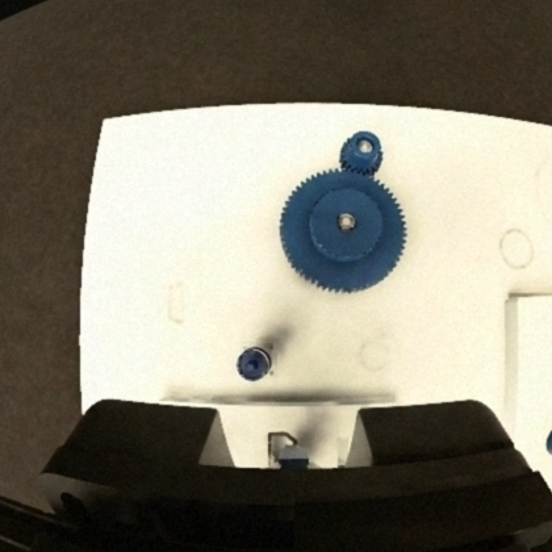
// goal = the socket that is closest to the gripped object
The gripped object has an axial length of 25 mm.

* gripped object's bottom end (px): [294, 461]
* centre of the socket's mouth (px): [282, 453]
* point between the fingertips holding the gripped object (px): [292, 470]
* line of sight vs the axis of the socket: 20.3°
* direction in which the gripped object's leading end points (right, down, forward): [-0.01, 0.17, 0.99]
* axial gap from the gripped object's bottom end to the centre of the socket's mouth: 6.5 mm
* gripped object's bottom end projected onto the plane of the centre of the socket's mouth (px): [294, 457]
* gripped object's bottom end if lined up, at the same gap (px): [281, 458]
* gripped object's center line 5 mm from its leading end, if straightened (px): [294, 465]
